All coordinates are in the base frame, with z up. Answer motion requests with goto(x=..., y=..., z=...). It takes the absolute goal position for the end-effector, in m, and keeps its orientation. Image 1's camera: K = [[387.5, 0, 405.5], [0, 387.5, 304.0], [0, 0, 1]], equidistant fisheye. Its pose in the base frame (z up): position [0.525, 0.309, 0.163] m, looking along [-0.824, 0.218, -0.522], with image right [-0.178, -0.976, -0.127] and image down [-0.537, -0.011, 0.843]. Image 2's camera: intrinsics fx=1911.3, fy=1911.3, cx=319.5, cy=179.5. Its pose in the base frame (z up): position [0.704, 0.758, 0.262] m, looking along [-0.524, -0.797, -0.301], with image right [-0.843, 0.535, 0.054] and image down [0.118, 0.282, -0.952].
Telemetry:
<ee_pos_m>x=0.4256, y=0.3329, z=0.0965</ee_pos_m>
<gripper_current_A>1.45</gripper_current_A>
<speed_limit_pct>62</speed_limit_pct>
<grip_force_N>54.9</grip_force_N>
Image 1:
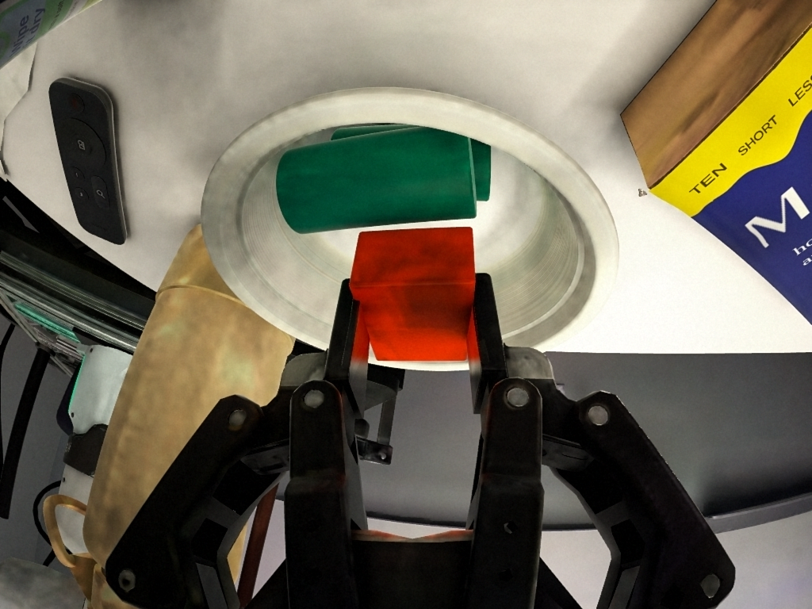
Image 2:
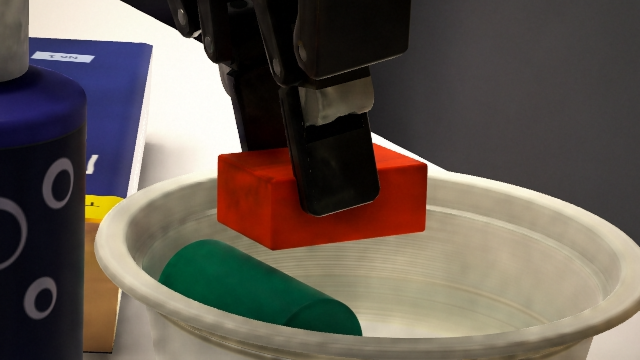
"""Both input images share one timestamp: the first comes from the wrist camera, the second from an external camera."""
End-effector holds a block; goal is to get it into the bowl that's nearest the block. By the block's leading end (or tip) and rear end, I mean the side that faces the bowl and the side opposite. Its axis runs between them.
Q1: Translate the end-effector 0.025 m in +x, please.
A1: goto(x=0.4506, y=0.3329, z=0.0965)
